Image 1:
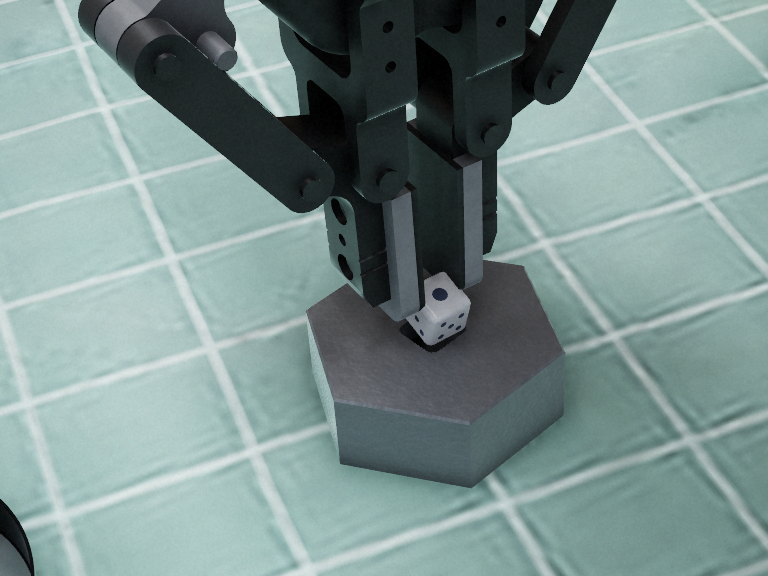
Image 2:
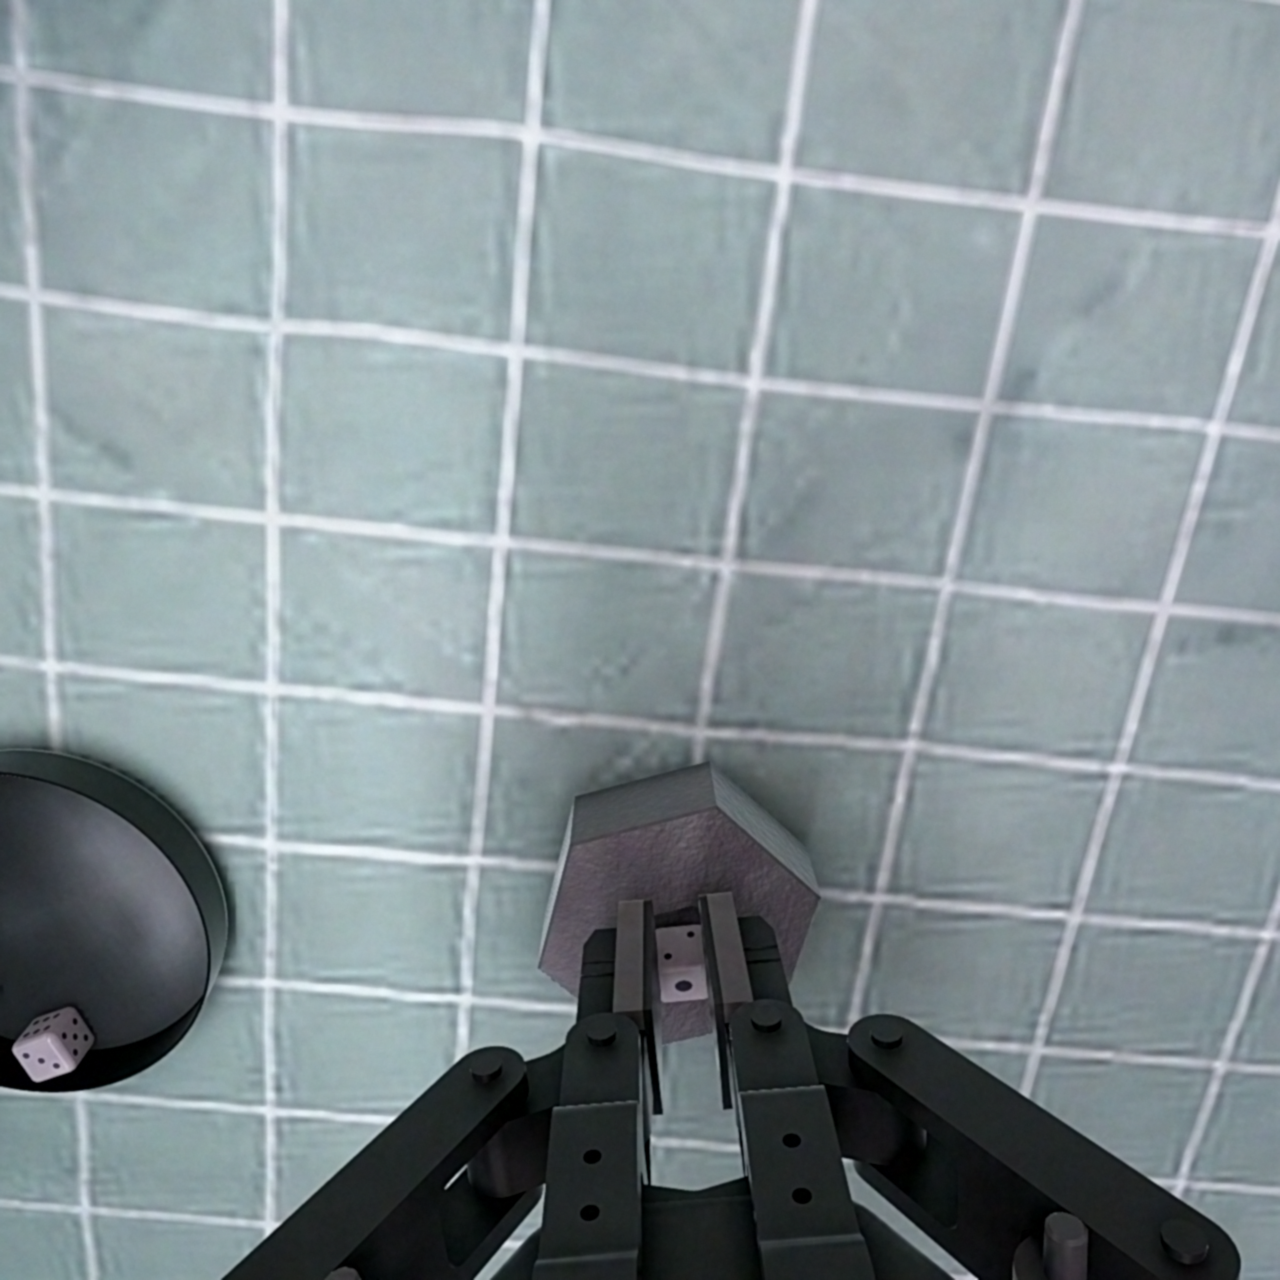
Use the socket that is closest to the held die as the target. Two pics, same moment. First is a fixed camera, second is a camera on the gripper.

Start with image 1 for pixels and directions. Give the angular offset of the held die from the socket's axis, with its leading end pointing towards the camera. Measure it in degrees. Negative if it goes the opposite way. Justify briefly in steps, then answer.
Leading end at [434, 322]
10 mm back along its center line: [439, 298]
If it were straight, that would be at [432, 290]
The difference has a component of 6.4 px towards the camera
At about 2.9 px/mm, that's 6.4 / 2.9 = 2.2 mm
Its back end leans asin(2.2 / 10) = 13° that way, so its leading end points away from the camera
Final answer: -13

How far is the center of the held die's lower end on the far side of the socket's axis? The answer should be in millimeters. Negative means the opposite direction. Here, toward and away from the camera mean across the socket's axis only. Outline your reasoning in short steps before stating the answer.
Image 1: leading end at [434, 322], socket at [432, 329]
Image 2: leading end at [679, 941], socket at [677, 934]
Let g be the gap along the axis, d the offset away from image 1's camera, and s the offset to the right in image 1
s ≈ 0.4 mm
In image 1 it looks 1.6 mm out along the axis: 0.73 g + 0.69 d = 1.6
In image 2 it looks 1.4 mm out along the axis: 0.57 g - 0.7 d + 0.43 s = 1.4
Solving: g = 2.2 mm, d = 0.0 mm
Final answer: 0.0

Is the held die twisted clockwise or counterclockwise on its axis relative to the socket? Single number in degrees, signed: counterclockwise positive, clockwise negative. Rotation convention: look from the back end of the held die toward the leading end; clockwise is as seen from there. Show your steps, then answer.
Across its leading end, its midline runs from [414, 332] to [453, 312]
Matched to the socket, that would run from [416, 335] to [451, 309]
So it's rolled about 10° clockwise
Final answer: -10

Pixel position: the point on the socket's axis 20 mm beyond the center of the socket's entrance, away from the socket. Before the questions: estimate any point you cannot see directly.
[429, 265]

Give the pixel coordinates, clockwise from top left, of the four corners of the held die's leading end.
[400, 315], [439, 295], [467, 329], [427, 350]

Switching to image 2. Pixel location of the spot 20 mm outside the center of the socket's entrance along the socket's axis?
[682, 994]

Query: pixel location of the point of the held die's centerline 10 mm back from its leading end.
[683, 980]

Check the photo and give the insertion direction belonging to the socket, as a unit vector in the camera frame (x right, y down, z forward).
[-0.01, -0.32, 0.95]

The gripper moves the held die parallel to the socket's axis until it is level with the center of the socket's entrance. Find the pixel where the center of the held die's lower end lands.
[679, 935]

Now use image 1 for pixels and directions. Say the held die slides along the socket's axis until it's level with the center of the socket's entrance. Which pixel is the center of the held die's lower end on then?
[434, 329]

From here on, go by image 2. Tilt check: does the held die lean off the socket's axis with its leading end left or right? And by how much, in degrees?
0 degrees
